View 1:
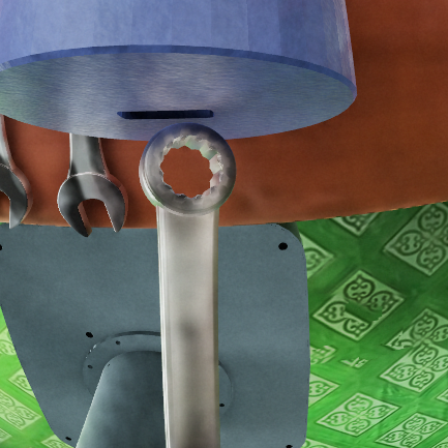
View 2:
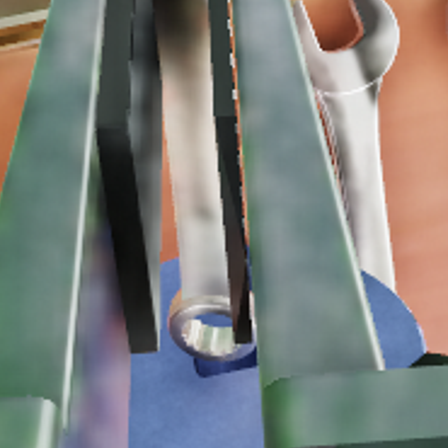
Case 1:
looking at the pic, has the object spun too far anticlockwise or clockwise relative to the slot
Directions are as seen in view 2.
clockwise
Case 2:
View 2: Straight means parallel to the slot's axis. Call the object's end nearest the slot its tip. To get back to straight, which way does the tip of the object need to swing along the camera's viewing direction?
Toward the camera
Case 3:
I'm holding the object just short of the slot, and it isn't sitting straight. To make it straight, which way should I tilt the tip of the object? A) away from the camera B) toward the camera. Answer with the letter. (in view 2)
B
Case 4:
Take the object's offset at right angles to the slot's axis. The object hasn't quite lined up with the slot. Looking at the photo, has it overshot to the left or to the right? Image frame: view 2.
It has overshot to the left.
